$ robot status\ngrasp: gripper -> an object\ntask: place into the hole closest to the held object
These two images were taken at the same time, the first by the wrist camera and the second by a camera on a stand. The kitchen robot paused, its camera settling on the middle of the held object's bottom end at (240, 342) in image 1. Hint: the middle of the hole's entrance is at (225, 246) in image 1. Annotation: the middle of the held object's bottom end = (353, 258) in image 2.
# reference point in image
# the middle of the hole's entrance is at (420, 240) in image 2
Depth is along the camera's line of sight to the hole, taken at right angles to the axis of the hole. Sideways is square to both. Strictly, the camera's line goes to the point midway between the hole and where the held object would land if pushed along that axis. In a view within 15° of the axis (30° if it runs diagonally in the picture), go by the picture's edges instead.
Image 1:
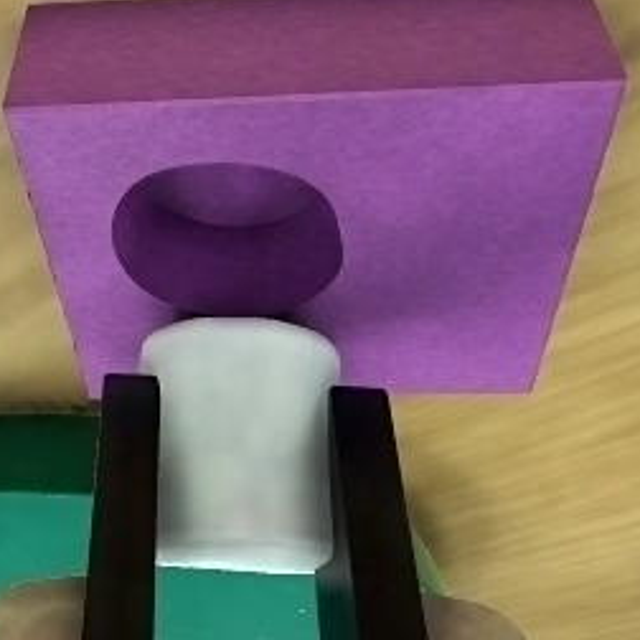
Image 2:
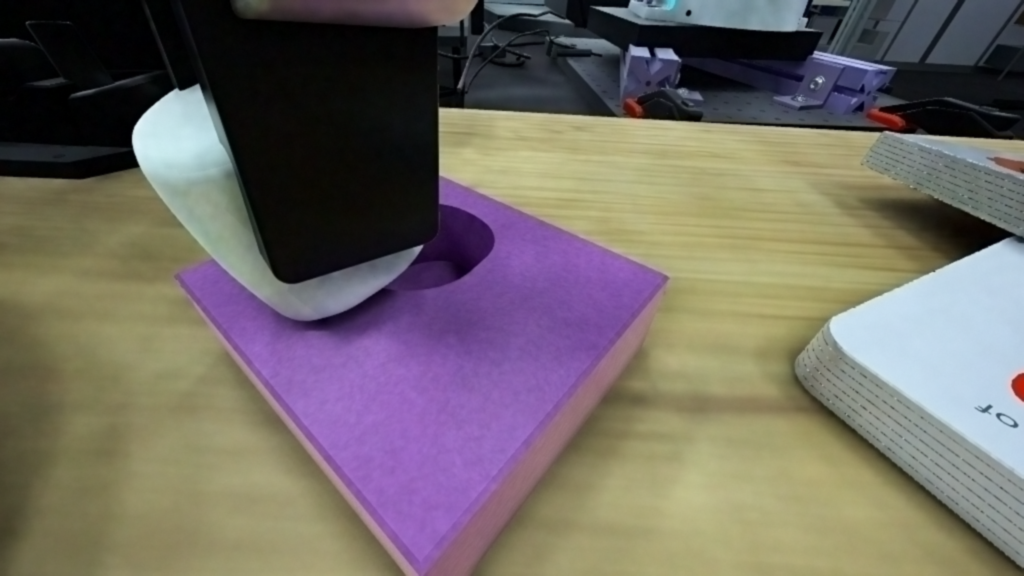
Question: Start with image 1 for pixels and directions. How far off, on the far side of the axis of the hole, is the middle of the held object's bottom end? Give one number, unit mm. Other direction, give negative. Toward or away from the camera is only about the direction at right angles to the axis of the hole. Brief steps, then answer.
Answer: Image 1: leading end at (240, 342), hole at (225, 246)
Image 2: leading end at (353, 258), hole at (420, 240)
Let g be the gap along the axis, d the offset away from image 1's camera, and s the offset to the right in image 1
s ≈ 2.0 mm
In image 1 it looks 13.3 mm out along the axis: 0.76 g + 0.64 d - 0.01 s = 13.3
In image 2 it looks -1.9 mm out along the axis: 0.84 g - 0.29 d - 0.46 s = -1.9
Solving: g = 4.3 mm, d = 15.7 mm
Final answer: 15.7

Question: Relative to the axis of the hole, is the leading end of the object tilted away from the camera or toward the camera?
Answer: toward

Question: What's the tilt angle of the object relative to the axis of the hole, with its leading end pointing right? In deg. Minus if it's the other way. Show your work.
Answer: Leading end at (240, 342)
20 mm back along its center line: (236, 490)
If it were straight, that would be at (240, 475)
The difference has a component of 3.4 px left
At about 7.86 px/mm, that's 3.4 / 7.86 = 0.4 mm
Its tail end leans asin(0.4 / 20) = 1° that way, so its leading end points right
Final answer: 1
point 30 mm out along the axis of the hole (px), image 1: (223, 456)
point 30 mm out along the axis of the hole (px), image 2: (398, 83)
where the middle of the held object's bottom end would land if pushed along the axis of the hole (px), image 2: (358, 276)
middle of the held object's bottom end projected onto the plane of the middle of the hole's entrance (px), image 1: (239, 317)

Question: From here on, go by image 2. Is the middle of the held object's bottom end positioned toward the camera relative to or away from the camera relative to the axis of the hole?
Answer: toward

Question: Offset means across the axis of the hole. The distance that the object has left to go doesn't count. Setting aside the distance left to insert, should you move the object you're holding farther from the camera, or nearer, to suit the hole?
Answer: Farther

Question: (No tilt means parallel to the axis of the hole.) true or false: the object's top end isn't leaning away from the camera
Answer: true

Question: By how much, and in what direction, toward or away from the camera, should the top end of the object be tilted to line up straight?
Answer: 7° away from the camera
